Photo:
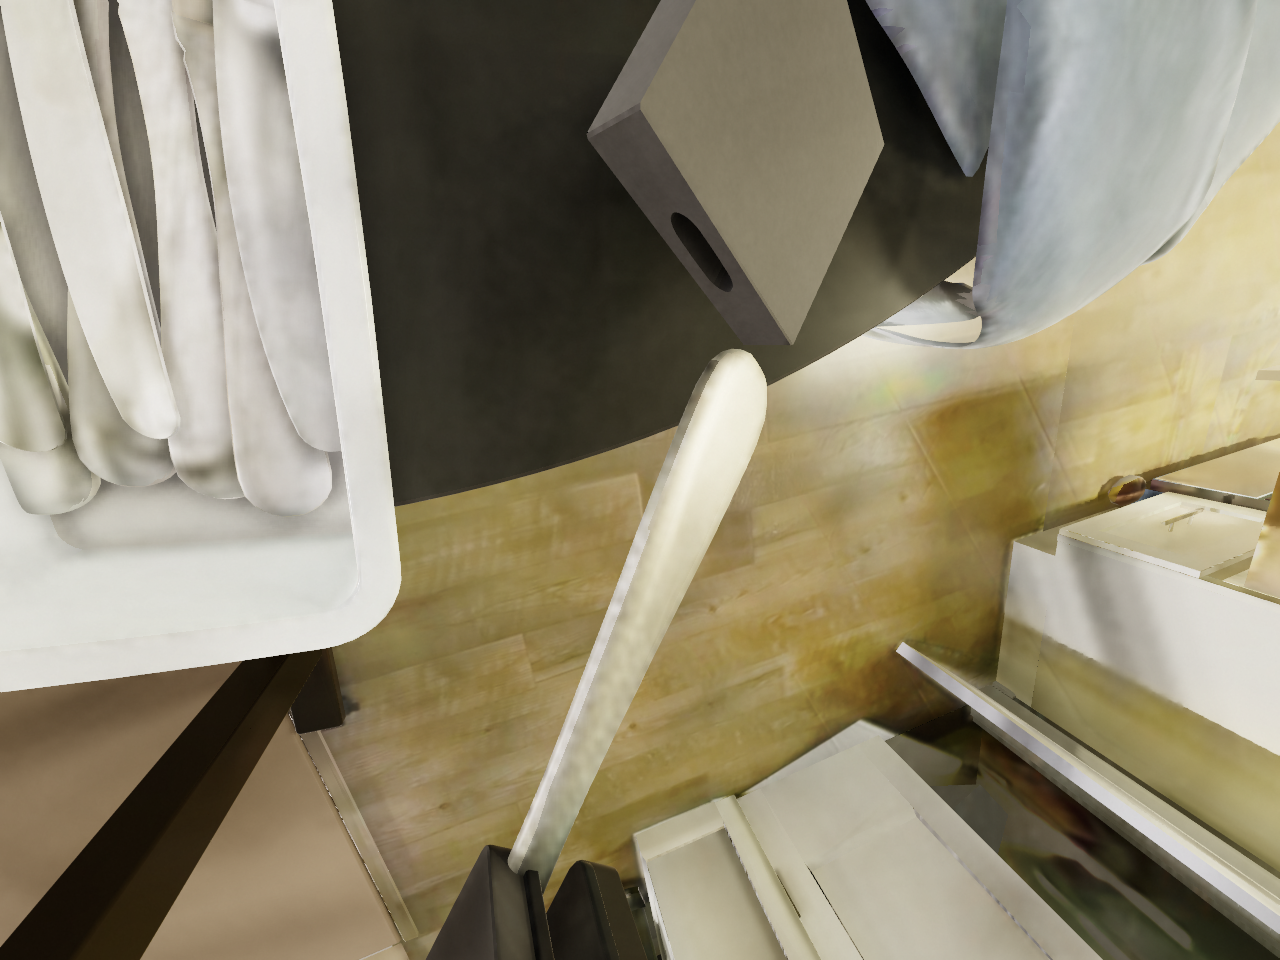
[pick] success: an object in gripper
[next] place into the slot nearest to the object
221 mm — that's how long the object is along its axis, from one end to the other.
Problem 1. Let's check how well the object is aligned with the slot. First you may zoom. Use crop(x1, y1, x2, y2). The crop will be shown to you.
crop(460, 100, 1050, 690)
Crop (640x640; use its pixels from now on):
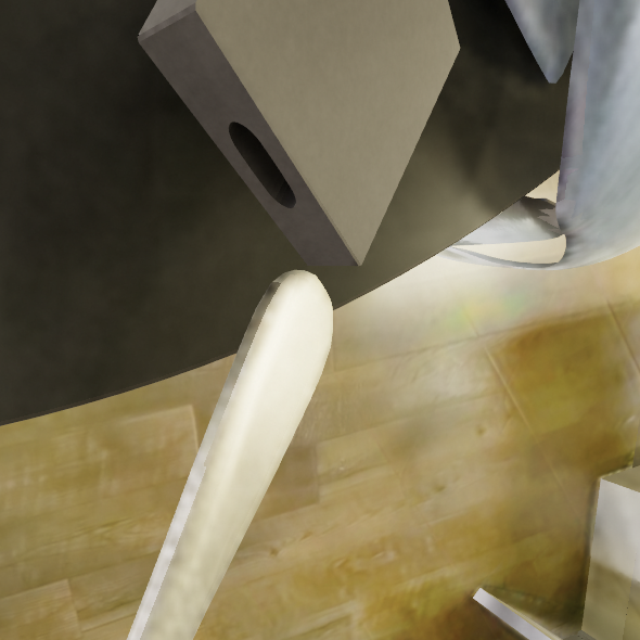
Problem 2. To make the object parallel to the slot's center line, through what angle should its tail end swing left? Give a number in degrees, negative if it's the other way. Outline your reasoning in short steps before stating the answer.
Leading end at [317, 283]
50 mm back along its center line: [196, 556]
If it were straight, that would be at [193, 550]
The difference has a component of 1.6 px right
At about 6.44 px/mm, that's 1.6 / 6.44 = 0.2 mm
Its tail end leans asin(0.2 / 50) = 0° that way
So: 0
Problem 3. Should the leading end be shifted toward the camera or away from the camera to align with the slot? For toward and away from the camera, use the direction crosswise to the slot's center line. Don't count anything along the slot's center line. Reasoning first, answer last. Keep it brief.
Leading end at [317, 283], slot at [264, 168]
Gap along the axis ≈ 18.3 mm
Pushed straight in, it lands at [359, 194]
Its miss has a component of 17.5 px toward the camera
Scale that way ≈ 3.55 px/mm
Offset = 17.5 / 3.55 = 4.9 mm
So: Away
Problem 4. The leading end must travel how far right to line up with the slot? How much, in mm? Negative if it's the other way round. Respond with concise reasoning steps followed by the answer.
Leading end at [317, 283], slot at [264, 168]
Gap along the axis ≈ 18.3 mm
Pushed straight in, it lands at [359, 194]
Its miss has a component of 96.6 px right
Scale that way ≈ 5.46 px/mm
Offset = 96.6 / 5.46 = 17.7 mm
So: -17.7
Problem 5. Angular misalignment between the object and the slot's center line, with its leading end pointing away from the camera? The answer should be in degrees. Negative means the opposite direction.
6
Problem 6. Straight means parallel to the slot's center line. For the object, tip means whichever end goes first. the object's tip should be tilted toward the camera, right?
yes
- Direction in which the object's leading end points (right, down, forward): [0.42, -0.88, 0.22]
